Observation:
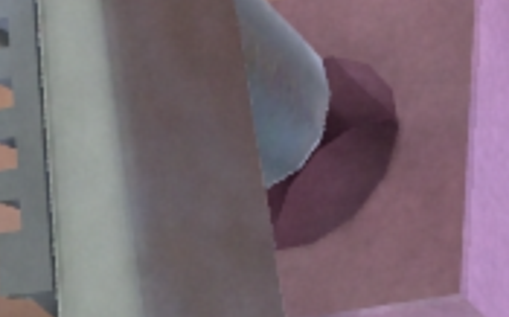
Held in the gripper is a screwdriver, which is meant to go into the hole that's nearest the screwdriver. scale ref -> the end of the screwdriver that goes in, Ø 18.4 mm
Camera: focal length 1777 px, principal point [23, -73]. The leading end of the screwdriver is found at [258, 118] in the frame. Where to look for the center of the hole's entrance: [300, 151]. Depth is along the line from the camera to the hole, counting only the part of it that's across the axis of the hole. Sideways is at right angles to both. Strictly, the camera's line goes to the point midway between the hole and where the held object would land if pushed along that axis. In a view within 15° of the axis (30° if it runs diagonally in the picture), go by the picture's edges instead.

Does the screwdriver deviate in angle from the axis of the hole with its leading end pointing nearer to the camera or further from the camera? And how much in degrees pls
15° further
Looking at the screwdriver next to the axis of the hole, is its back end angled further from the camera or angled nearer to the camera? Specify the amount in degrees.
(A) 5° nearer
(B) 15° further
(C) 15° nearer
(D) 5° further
C
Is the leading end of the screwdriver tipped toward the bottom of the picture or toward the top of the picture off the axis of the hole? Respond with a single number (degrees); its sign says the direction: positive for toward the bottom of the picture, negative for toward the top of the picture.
-2
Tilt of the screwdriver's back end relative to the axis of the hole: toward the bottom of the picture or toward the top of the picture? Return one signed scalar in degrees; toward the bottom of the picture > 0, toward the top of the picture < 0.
2
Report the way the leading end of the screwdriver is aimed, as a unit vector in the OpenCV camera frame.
[0.52, 0.42, 0.74]
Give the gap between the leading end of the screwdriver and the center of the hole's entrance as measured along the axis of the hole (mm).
7.9
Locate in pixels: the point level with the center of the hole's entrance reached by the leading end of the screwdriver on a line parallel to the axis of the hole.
[300, 156]
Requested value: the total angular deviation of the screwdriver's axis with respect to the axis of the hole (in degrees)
15
